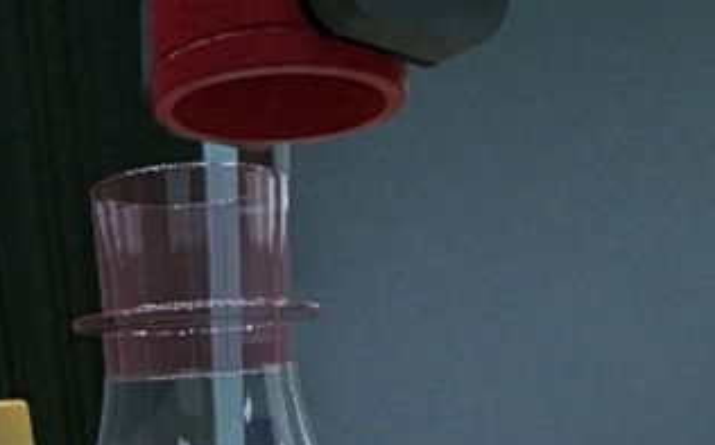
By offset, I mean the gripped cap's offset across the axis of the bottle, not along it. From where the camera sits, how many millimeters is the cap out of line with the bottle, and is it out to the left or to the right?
11.0 mm, to the right
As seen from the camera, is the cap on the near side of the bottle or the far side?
near
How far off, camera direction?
3.0 mm too close to the camera.
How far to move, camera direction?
3.0 mm away from the camera.
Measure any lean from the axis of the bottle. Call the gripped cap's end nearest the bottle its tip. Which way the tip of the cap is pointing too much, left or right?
It points too much to the left.
